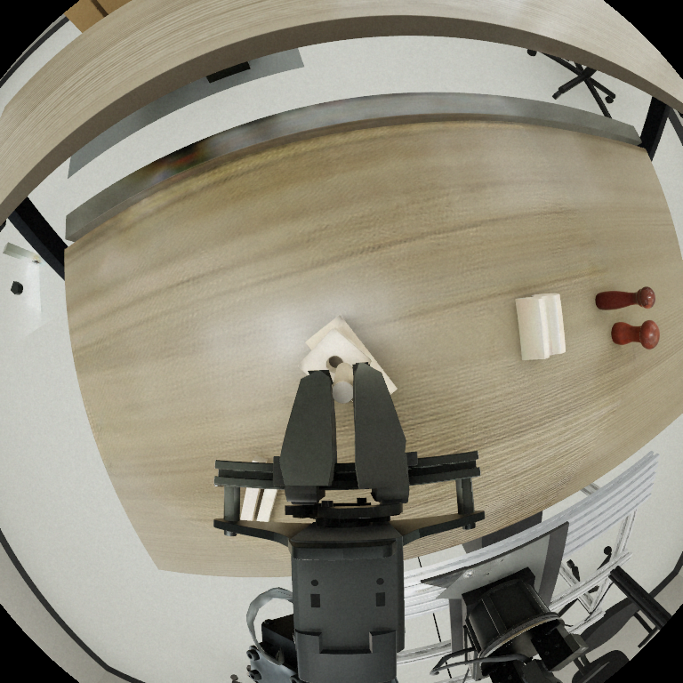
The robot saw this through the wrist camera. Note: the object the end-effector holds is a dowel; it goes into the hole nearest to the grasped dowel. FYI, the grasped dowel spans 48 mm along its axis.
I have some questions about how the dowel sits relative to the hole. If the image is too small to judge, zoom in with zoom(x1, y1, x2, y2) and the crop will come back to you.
zoom(290, 340, 390, 440)
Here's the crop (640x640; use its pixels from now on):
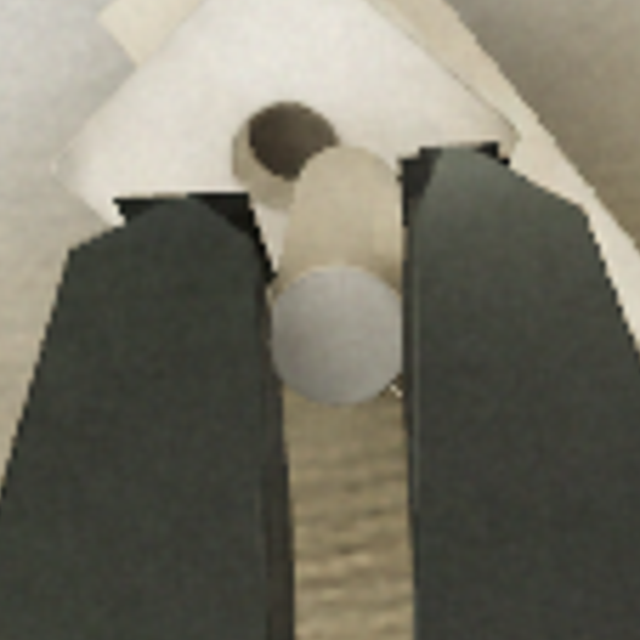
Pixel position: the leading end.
(347, 196)
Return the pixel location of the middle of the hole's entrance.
(286, 157)
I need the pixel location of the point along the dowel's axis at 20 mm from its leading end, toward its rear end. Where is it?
(344, 244)
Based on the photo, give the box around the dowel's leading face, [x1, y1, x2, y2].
[294, 144, 400, 248]
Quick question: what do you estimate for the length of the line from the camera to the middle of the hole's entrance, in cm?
16.5 cm
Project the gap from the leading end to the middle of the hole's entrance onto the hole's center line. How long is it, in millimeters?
Can't tell exactly from nearly end-on: about 0 to 4 mm. A side view would settle it.
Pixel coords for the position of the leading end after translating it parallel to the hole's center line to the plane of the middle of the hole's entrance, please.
(347, 195)
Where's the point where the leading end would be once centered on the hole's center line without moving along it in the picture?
(286, 157)
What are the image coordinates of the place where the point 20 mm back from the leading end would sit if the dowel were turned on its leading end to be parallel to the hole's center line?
(345, 235)
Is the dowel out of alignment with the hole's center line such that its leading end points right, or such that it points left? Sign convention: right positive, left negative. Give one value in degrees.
0.3
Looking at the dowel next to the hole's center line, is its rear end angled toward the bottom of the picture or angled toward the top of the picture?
down
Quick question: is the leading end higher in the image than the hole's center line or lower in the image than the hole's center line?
lower
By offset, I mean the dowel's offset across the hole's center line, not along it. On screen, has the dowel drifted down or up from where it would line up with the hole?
Down
